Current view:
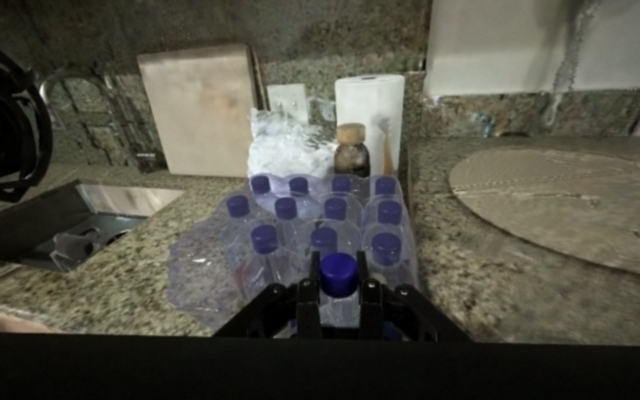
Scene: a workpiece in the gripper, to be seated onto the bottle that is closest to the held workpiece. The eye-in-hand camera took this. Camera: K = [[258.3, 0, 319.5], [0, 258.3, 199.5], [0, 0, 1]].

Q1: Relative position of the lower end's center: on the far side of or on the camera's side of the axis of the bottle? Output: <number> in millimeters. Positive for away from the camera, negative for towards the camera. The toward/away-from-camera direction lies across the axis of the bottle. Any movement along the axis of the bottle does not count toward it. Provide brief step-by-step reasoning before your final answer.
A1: Lower end at (339, 283), bottle at (343, 292)
Gap along the axis ≈ 8.1 mm
Pushed straight on, it lands at (339, 291)
Its miss has a component of 1.9 px away from the camera
Scale that way ≈ 1.04 px/mm
Offset = 1.9 / 1.04 = 1.8 mm
=> 1.8
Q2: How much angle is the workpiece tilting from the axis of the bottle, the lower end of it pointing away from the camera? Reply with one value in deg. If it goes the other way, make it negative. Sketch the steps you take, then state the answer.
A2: Lower end at (339, 283)
20 mm back along its center line: (337, 263)
If it were straight, that would be at (338, 264)
The difference has a component of 1.3 px away from the camera
At about 0.98 px/mm, that's 1.3 / 0.98 = 1.3 mm
Its tail end leans asin(1.3 / 20) = 4° that way, so its lower end points towards the camera
=> -4
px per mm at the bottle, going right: 1.3
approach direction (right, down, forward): [0.08, 0.86, 0.50]
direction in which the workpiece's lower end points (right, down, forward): [0.08, 0.90, 0.44]
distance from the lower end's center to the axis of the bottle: 3.3 mm
